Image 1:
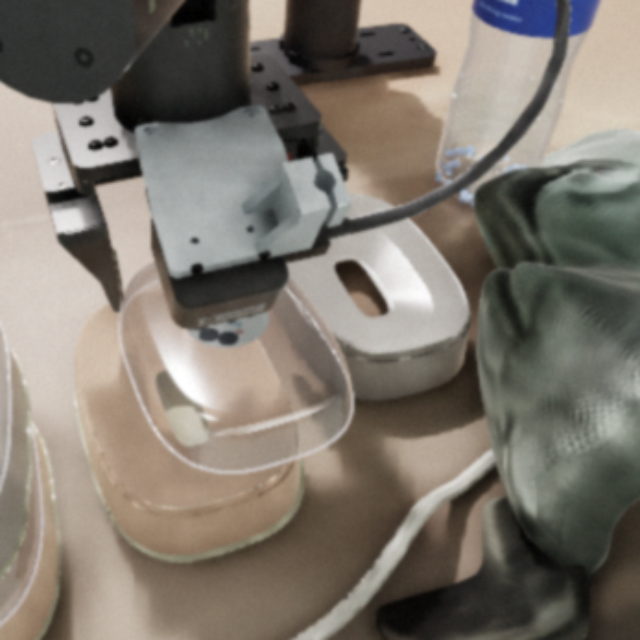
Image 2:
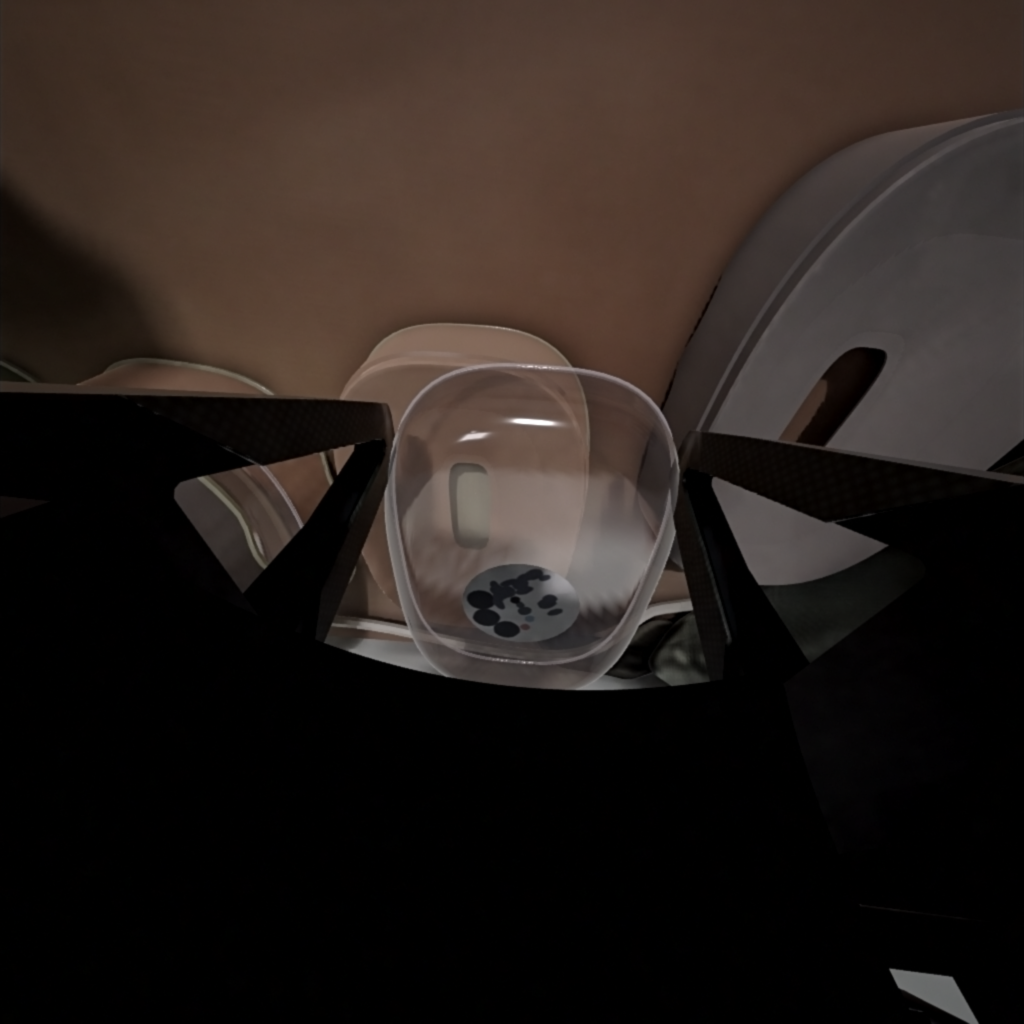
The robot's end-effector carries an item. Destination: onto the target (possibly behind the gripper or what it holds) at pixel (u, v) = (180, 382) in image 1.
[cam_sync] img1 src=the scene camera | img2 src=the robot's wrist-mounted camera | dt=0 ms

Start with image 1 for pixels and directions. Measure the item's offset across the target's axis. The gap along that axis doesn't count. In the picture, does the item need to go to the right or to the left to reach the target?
It needs to go to the left.

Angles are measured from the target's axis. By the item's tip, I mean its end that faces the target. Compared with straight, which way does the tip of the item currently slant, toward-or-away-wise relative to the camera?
Toward the camera

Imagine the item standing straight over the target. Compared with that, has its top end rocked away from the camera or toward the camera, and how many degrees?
Away from the camera, 4 degrees.

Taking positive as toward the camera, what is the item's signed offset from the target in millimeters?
-7.5 mm

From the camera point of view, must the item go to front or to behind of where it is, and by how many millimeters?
To front, 7.5 mm

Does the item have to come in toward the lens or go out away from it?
in

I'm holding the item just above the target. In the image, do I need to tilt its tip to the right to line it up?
No

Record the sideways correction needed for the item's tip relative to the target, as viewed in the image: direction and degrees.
Left, 2°

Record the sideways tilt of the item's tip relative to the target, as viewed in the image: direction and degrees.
Right, 2°
